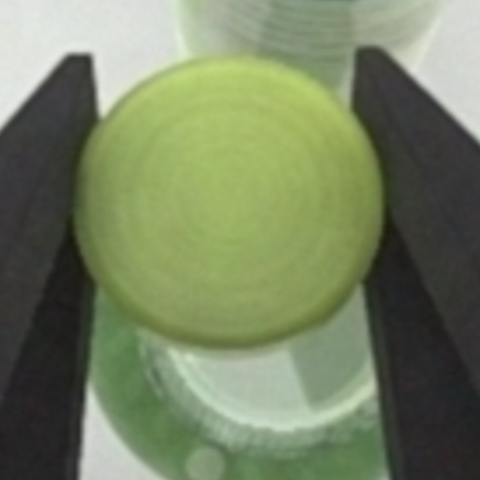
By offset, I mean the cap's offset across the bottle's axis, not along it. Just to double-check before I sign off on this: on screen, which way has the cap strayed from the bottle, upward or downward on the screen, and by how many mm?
Upward, 9.0 mm
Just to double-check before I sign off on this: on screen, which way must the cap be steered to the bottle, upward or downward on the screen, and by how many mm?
Downward, 9.0 mm
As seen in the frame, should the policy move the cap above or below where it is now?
Below
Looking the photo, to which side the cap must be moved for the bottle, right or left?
Right
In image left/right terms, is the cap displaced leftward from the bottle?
Yes
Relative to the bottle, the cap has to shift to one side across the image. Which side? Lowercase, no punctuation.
right
